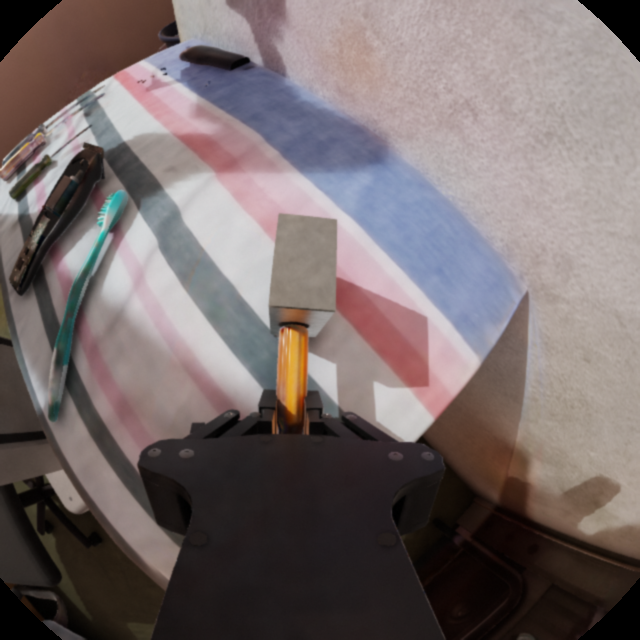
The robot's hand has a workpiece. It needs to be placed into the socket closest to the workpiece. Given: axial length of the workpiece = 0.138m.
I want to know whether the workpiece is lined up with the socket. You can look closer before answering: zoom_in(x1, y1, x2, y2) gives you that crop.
zoom_in(210, 280, 360, 430)
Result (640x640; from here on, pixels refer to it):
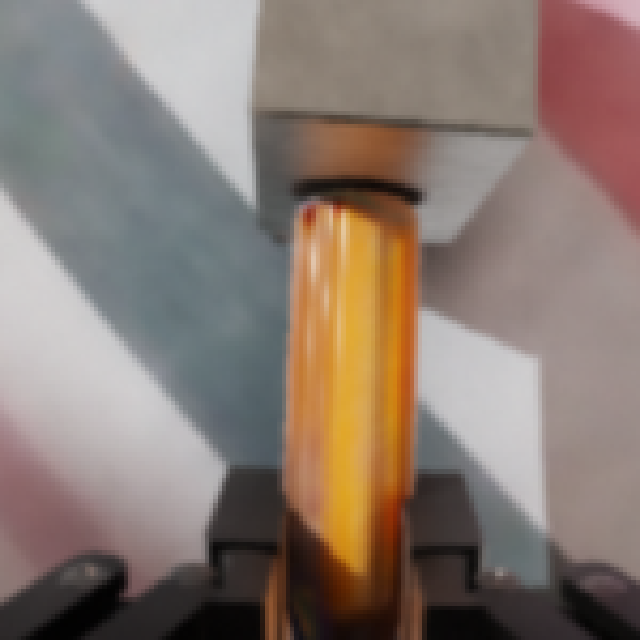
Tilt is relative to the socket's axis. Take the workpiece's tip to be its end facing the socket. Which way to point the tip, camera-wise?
Toward the camera.
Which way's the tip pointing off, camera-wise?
Away from the camera.
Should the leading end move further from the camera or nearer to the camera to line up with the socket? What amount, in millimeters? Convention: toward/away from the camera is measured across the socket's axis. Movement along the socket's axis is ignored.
Unclear from this view: probably between 4.0 mm nearer and 6.0 mm further. A closer look or another angle would help.
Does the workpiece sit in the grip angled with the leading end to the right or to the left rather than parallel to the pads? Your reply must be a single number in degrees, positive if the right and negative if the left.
1
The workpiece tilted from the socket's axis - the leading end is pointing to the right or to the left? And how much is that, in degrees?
1 deg left
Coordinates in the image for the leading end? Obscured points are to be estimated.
(358, 196)
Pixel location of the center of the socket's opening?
(358, 194)
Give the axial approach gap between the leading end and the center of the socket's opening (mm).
0.9
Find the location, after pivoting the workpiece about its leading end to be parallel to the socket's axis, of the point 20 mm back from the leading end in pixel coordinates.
(349, 367)
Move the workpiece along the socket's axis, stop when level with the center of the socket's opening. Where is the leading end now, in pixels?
(359, 188)
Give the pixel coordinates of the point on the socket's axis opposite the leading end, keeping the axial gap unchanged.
(357, 201)
